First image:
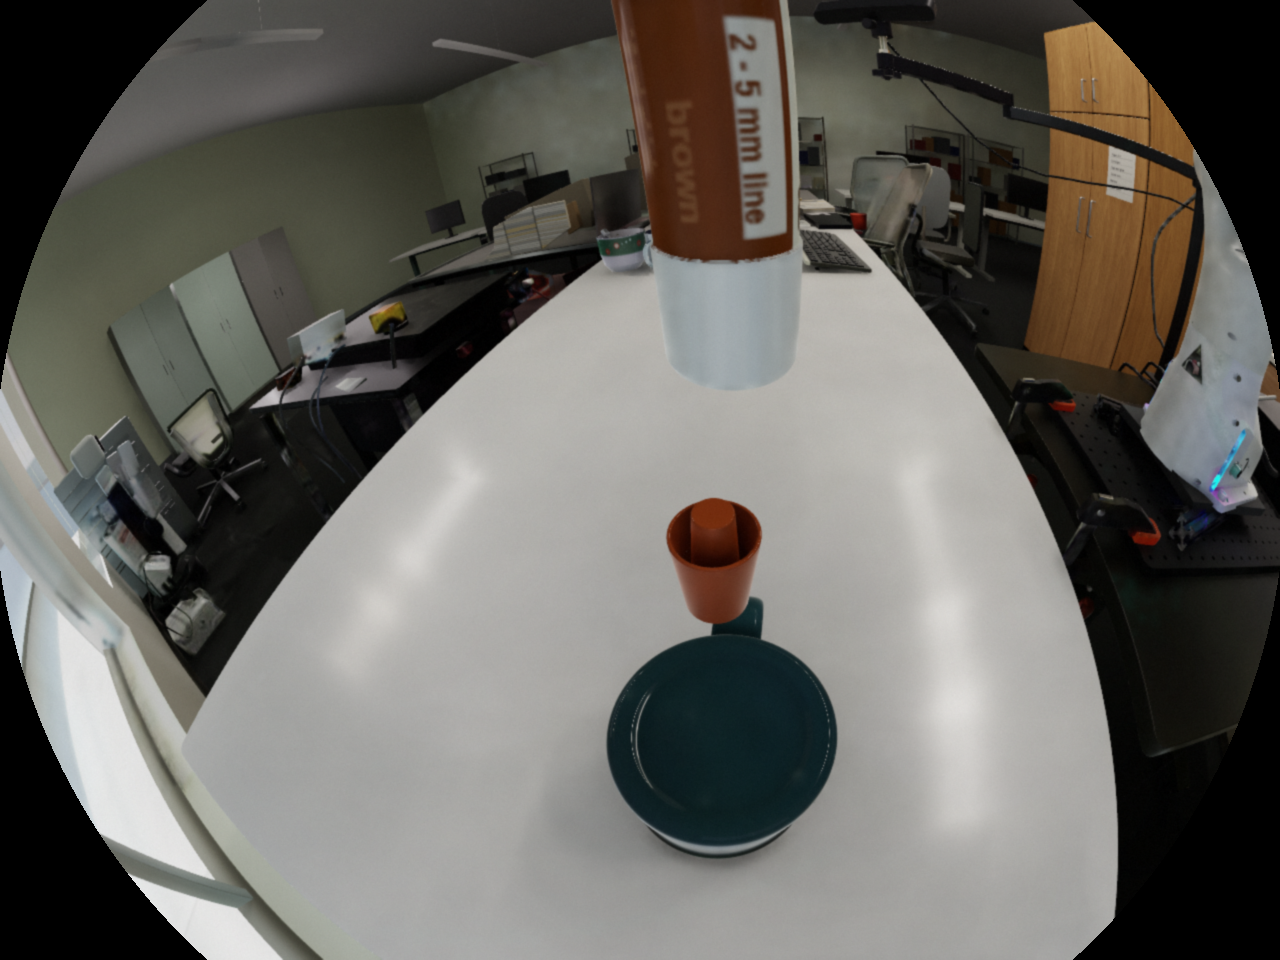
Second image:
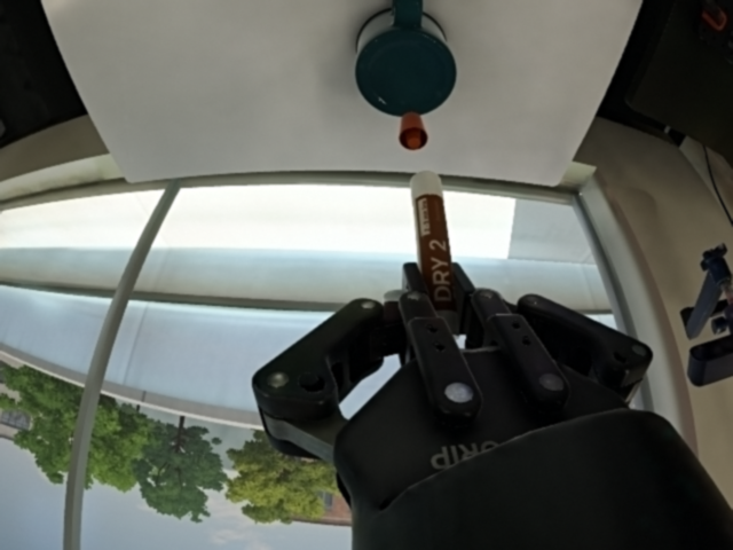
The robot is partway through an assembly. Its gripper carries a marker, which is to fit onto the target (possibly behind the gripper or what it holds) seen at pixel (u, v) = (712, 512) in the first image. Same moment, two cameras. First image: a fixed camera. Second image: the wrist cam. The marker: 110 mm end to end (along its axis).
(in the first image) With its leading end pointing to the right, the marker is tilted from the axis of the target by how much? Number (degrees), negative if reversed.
-1
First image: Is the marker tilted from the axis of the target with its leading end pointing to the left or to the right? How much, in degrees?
left, 1°
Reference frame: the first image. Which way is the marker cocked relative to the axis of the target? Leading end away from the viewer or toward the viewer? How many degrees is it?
away, 8°
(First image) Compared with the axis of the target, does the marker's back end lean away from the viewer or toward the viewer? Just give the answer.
toward
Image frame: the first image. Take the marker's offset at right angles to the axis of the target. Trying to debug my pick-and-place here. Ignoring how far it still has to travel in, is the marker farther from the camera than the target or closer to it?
Closer
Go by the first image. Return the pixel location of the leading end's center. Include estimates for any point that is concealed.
[731, 353]
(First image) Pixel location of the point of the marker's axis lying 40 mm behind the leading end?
[707, 38]
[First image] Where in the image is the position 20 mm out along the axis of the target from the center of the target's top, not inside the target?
[707, 423]
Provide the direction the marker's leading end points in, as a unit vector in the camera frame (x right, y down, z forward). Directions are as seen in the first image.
[0.14, 0.66, 0.74]
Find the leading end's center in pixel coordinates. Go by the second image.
[425, 180]
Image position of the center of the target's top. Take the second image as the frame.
[414, 143]
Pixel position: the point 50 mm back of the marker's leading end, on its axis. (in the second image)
[434, 257]
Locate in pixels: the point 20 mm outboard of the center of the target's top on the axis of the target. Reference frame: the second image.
[416, 162]
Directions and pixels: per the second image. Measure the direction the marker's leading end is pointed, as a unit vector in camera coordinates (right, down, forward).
[0.00, -0.91, 0.42]
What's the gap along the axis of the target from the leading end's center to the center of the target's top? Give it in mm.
33.3 mm
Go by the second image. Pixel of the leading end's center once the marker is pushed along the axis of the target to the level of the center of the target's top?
[420, 147]
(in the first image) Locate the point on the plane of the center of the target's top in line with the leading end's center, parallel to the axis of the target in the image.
[735, 524]
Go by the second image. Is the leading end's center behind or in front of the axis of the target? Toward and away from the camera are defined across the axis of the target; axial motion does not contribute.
behind
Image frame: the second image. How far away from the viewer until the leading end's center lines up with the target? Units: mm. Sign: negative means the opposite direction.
-3.5
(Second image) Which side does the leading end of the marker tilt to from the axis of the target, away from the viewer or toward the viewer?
toward
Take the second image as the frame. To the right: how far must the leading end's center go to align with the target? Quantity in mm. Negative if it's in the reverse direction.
-3.9
